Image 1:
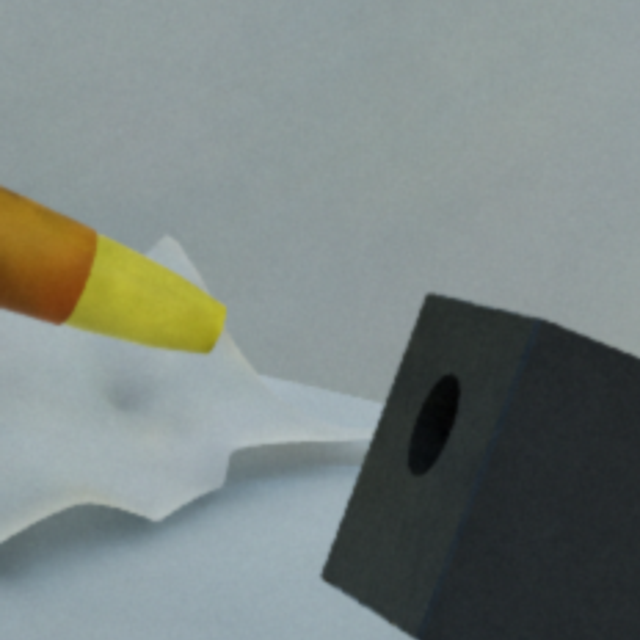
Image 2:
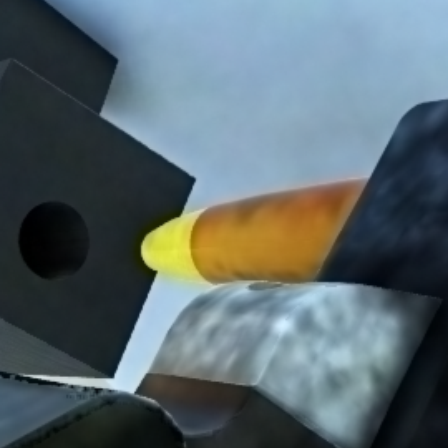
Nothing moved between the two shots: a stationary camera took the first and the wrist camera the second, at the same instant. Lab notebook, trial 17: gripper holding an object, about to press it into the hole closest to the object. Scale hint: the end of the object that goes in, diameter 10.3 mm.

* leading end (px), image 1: (219, 331)
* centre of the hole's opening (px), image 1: (433, 425)
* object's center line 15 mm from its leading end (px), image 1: (75, 277)
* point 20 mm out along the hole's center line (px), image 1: (252, 357)
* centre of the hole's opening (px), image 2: (54, 240)
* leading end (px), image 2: (156, 250)
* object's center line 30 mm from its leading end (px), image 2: (302, 238)
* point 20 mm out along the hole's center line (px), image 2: (128, 232)
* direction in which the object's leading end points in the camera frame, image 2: [-0.59, 0.06, 0.80]
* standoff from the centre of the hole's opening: 23.1 mm
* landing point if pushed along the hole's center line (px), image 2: (68, 258)
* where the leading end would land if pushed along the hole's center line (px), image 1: (428, 410)
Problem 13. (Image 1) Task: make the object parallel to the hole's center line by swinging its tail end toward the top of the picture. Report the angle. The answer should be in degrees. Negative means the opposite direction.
0
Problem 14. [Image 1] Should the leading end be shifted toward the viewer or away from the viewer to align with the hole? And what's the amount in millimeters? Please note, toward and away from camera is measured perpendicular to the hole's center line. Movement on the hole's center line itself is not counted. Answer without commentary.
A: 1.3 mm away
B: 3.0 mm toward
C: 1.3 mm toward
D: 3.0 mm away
B
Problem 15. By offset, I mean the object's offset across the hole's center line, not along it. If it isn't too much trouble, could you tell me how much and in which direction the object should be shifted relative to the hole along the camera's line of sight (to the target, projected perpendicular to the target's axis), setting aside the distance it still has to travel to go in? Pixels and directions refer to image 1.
3.0 mm toward the camera
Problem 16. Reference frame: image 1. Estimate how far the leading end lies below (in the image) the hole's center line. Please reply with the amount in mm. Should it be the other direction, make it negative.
-1.2
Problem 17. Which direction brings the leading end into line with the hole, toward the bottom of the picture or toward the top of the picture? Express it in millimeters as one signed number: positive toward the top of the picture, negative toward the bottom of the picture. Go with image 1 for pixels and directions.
-1.2
